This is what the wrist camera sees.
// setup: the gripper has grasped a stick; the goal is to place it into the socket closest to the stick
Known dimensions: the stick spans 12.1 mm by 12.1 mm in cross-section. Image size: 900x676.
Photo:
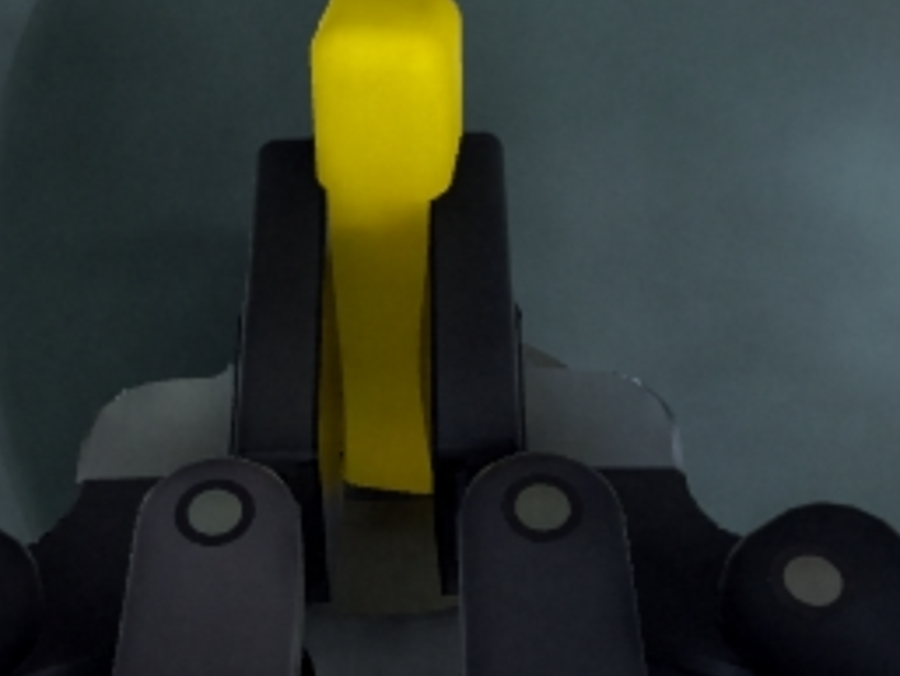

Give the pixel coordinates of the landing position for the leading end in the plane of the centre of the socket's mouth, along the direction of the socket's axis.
(401,477)

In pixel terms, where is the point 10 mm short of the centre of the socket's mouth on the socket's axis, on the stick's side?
(389,374)

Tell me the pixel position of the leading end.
(399,458)

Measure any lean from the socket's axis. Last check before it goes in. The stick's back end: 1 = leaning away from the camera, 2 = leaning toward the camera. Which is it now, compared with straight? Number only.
2

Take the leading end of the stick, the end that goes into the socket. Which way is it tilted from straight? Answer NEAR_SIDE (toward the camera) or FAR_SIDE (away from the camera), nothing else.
FAR_SIDE

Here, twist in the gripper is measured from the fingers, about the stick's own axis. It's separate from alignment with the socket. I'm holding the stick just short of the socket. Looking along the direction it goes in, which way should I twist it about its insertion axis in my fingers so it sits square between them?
Counterclockwise

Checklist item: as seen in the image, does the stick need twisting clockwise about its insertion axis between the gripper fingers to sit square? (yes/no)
No

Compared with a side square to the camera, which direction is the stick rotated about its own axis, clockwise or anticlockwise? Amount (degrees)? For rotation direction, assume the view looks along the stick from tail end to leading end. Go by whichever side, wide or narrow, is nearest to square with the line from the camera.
Clockwise, 11°

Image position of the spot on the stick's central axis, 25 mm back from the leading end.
(393,263)

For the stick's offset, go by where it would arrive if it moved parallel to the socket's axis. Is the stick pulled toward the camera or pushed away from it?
pulled

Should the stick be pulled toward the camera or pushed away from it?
pushed

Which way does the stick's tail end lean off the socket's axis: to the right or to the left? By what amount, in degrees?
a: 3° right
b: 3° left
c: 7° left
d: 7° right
a

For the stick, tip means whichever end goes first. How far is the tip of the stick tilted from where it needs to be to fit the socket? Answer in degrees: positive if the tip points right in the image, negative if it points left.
-3°

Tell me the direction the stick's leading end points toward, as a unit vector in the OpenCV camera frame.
[0.04, 0.86, 0.50]

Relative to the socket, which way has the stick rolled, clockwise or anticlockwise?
Clockwise

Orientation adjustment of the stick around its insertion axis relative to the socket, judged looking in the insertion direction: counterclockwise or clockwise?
counterclockwise

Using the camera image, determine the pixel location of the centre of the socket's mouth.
(398,453)
